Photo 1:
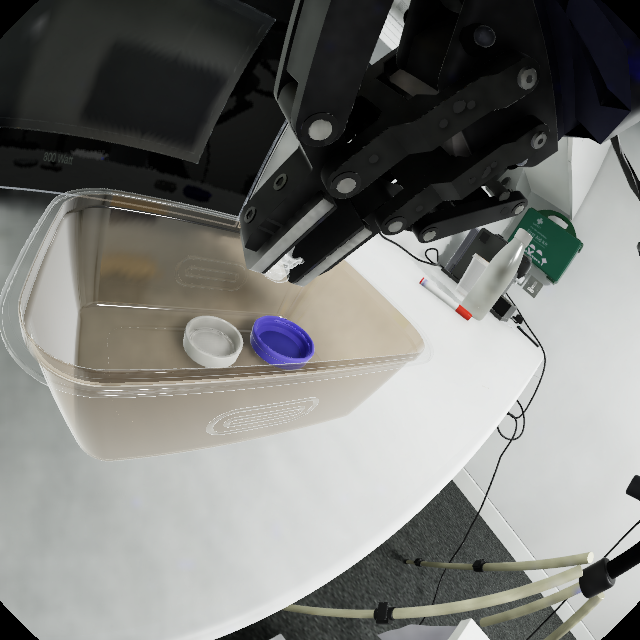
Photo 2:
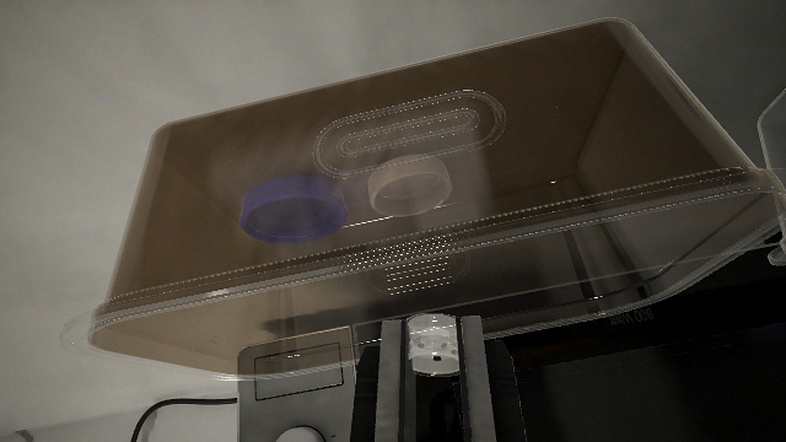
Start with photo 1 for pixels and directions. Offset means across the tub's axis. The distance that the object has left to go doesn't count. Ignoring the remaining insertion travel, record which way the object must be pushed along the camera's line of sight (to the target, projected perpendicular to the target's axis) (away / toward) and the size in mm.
Away, 4.1 mm
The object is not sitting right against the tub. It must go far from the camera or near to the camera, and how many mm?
Far from the camera, by 4.1 mm.
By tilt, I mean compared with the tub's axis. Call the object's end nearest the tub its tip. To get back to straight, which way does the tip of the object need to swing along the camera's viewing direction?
Toward the camera
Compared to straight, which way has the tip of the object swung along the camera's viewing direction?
Away from the camera
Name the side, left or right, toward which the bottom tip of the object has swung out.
left
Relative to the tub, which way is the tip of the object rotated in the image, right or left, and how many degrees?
Left, 17 degrees
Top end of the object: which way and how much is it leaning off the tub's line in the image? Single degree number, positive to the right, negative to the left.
17°
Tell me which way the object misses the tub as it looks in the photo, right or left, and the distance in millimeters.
Right, 2.2 millimeters
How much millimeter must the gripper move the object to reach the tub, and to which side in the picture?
2.2 mm to the left
